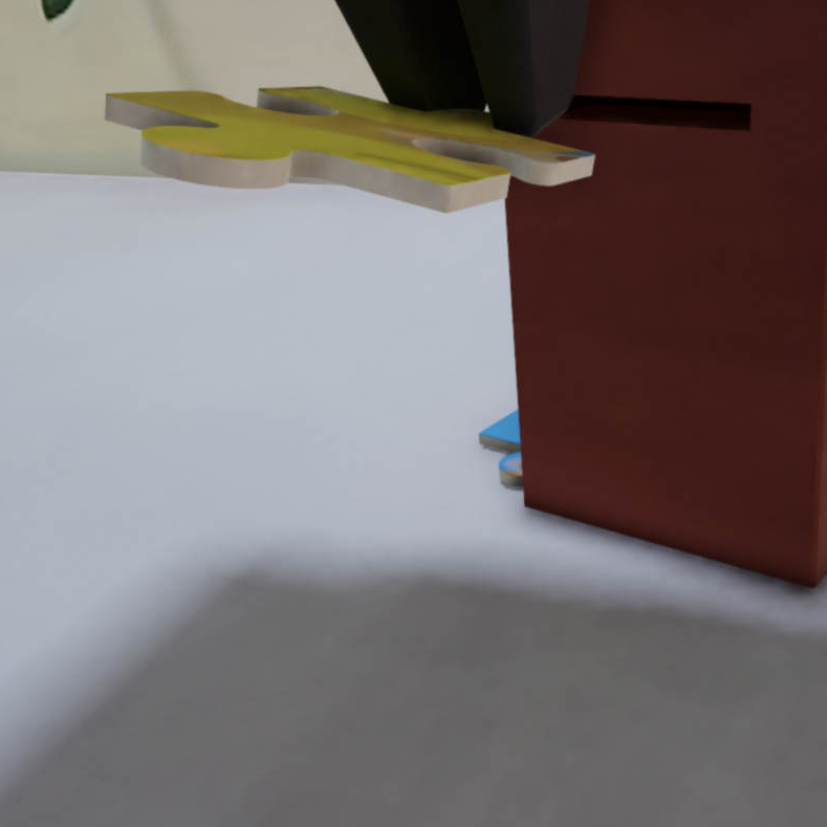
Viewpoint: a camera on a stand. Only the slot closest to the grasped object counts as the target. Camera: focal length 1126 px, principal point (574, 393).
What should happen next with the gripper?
Tilt the grasped object's rear end 3° down in the image and 14° away from the camera, pivoting on its leading end. Roll it 10° counterclockwise, as seen from its rear end. Shift the grasped object 3.0 mm down in the image and 3.3 mm away from the camera. Then slide it straight in.

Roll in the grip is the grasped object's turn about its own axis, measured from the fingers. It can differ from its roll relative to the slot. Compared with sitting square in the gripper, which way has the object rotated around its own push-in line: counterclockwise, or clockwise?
It has rotated clockwise, by 13 degrees.

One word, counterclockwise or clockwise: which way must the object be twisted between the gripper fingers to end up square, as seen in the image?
counterclockwise

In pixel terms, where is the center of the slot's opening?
(640, 111)

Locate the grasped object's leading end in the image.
(497, 124)

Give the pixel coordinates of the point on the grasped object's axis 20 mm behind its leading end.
(402, 135)

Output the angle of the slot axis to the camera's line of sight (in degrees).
31°

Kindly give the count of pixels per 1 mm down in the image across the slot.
8.0

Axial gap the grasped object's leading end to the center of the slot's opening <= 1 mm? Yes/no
no

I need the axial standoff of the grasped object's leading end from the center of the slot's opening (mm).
33.3 mm

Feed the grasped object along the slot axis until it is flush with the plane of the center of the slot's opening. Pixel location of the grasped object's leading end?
(656, 81)

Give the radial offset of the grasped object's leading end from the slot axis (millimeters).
4.4 mm
